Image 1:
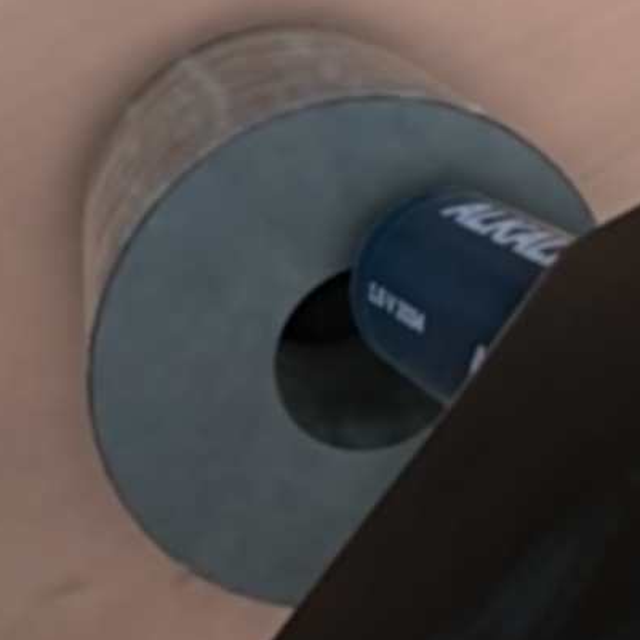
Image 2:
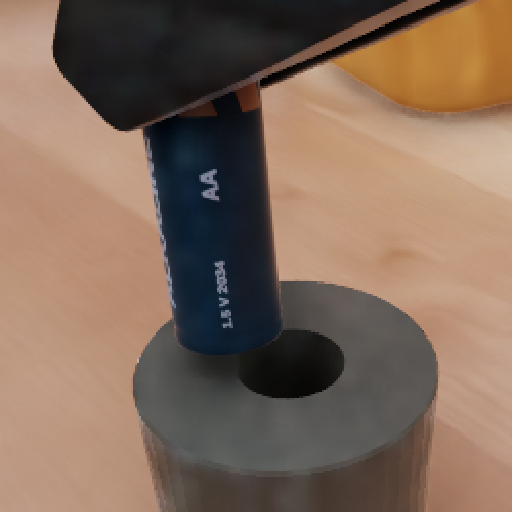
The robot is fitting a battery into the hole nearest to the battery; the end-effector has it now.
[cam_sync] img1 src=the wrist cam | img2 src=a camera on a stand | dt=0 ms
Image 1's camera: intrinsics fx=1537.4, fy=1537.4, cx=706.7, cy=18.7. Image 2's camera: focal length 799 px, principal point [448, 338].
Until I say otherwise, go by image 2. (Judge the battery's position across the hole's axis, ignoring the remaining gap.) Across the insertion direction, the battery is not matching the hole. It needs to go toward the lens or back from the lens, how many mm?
Toward the lens, 3 mm.
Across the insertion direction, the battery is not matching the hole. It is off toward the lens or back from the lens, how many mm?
Back from the lens, 3 mm.
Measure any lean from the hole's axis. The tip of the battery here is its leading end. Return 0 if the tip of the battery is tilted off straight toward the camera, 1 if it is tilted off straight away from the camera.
0
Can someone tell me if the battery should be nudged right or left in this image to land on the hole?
It should be nudged right.
